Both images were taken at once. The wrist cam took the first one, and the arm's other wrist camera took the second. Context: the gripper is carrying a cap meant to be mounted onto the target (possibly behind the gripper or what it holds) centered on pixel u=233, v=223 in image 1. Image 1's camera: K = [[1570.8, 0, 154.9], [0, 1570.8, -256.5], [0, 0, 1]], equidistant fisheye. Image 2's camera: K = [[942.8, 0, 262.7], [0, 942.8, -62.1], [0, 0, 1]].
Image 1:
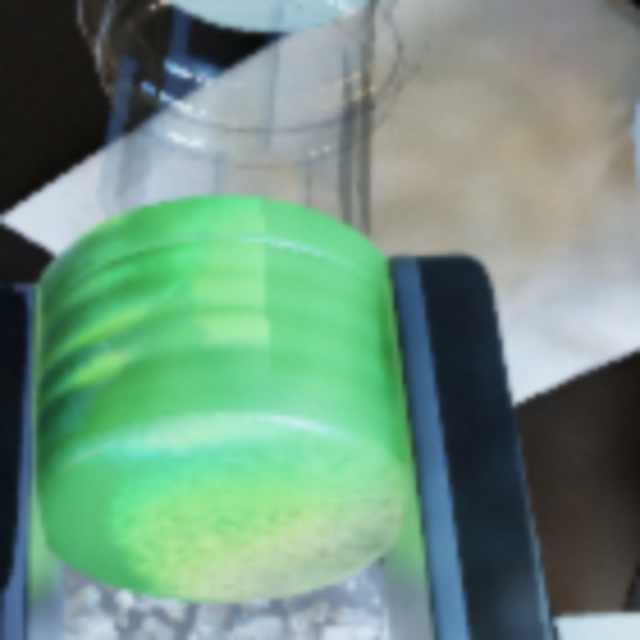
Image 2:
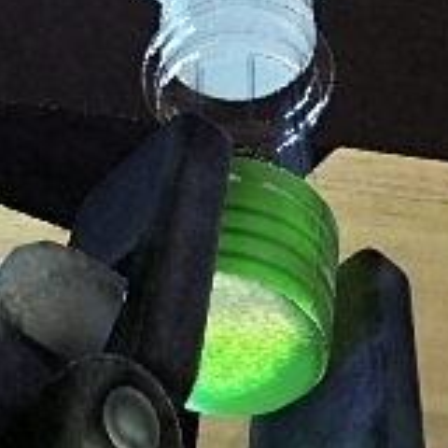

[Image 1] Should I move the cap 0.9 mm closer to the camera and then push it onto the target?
Not yet. That move goes the wrong way. Tilt the cap's rear end 6.1° left and 6.6° farther from the camera, pivoting on its leading end. Move the cap 0.9 mm farther from the camera. Then guide it straight on.
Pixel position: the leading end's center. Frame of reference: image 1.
(217, 310)
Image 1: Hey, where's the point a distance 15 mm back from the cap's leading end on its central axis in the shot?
(221, 490)
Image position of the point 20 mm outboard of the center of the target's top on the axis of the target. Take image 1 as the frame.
(206, 463)
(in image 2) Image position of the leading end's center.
(238, 229)
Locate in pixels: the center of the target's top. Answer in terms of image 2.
(240, 176)
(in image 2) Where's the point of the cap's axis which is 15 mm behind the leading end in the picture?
(218, 332)
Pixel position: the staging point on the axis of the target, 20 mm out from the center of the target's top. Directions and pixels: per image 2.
(242, 302)
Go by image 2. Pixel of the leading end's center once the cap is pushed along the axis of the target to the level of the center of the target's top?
(237, 181)
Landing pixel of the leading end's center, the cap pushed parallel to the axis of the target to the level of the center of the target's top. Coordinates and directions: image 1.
(228, 216)
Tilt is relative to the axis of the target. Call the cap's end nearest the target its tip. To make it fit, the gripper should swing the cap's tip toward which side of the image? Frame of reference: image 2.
Left
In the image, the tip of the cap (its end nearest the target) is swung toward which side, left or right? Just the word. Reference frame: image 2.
right
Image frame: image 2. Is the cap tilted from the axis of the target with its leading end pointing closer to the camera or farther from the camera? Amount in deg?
Closer, 0.1°
